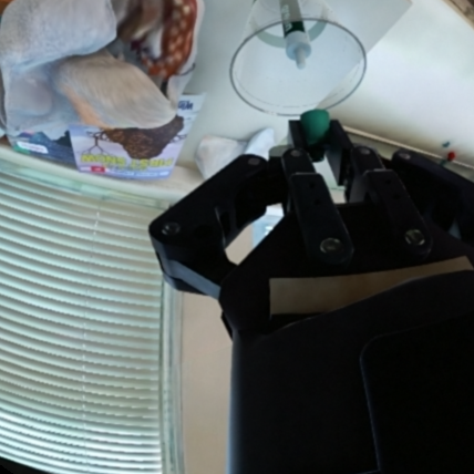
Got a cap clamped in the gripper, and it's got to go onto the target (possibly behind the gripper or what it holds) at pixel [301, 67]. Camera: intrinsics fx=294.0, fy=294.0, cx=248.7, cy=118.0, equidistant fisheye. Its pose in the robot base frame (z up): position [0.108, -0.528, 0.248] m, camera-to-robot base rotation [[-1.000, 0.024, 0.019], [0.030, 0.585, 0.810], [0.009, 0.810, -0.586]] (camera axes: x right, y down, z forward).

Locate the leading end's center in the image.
(314, 114)
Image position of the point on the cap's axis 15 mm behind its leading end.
(315, 139)
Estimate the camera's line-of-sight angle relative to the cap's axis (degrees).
66
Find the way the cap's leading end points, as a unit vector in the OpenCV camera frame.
[0.05, -0.92, 0.39]
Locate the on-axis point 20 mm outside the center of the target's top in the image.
(305, 91)
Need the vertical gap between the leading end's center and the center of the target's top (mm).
35.9
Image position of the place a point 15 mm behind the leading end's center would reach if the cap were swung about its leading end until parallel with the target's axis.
(317, 136)
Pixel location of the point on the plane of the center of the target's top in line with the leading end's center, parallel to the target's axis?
(306, 70)
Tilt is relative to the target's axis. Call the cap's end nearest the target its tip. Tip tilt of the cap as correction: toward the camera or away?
As correction, the tip should be tilted 12° away from the camera.
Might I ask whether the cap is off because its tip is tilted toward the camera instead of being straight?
Yes
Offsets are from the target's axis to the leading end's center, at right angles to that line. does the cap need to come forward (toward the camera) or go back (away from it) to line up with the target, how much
forward, 3.2 mm
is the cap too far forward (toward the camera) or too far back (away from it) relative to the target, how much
too far back, 3.2 mm
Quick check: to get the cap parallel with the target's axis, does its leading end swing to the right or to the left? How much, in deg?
7° left
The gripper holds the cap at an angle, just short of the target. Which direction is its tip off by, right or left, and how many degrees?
Right, 7 degrees
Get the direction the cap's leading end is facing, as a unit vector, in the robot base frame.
[-0.07, -0.22, -0.97]
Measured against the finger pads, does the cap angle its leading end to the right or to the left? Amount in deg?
2° right
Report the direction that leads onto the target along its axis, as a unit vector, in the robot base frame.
[0.00, 0.00, -1.00]
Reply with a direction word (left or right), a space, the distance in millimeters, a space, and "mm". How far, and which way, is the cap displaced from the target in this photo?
right 2.6 mm
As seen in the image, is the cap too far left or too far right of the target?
Too far right
